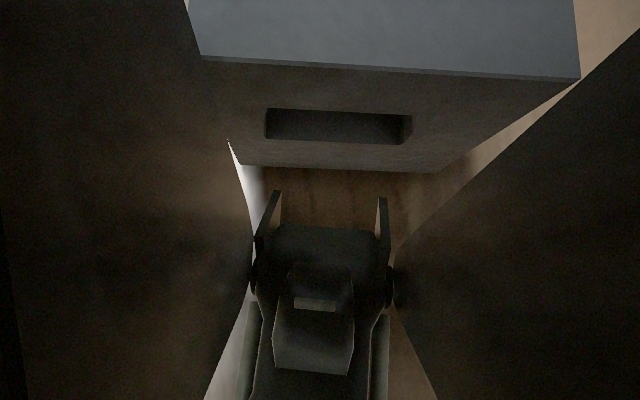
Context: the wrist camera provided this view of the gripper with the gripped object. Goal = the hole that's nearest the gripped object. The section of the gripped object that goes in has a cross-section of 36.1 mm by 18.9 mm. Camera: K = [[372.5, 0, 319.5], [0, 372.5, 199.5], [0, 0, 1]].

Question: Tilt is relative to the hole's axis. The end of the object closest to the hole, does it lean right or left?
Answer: It leans right.
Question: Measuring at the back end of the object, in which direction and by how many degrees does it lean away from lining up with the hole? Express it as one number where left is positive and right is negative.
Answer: +4°
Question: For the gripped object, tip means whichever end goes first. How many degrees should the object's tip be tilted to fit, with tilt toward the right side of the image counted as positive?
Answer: -4°
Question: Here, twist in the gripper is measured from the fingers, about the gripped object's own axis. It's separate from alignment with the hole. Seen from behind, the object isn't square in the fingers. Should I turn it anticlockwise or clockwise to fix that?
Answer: clockwise
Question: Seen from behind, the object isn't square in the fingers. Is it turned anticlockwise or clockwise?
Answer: anticlockwise
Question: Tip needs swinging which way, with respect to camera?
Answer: Toward the camera.
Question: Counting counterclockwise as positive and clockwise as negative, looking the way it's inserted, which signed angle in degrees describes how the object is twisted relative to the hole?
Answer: 9°
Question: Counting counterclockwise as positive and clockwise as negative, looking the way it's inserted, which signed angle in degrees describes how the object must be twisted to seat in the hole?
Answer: -9°
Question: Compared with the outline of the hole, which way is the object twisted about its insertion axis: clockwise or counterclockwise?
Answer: It's twisted counterclockwise.
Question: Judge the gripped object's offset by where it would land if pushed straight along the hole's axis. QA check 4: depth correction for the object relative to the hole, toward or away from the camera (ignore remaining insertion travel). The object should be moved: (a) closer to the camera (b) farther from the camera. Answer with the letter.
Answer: a
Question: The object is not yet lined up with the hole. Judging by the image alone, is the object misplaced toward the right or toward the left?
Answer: Toward the left
